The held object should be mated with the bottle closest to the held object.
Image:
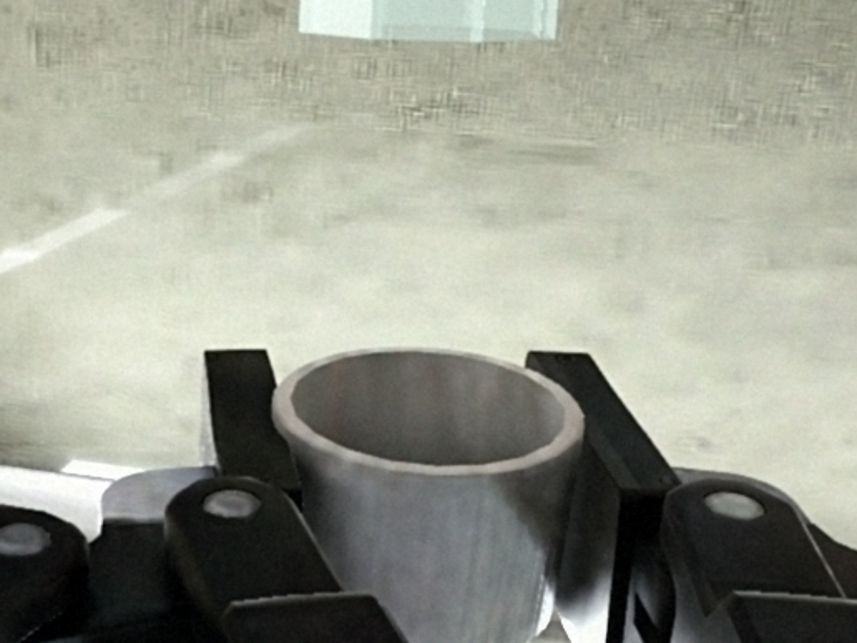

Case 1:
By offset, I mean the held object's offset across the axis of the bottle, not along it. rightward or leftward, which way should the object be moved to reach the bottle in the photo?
leftward
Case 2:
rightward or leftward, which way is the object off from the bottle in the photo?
rightward
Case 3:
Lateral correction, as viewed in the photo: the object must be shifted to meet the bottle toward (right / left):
Left
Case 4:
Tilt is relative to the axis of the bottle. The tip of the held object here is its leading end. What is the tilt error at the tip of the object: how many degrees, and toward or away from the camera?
6.8° toward the camera
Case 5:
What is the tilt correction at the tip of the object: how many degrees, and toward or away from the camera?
6.8° away from the camera
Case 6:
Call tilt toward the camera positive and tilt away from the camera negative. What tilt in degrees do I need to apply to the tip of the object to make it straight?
-6.8°
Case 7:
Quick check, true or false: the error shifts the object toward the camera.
True
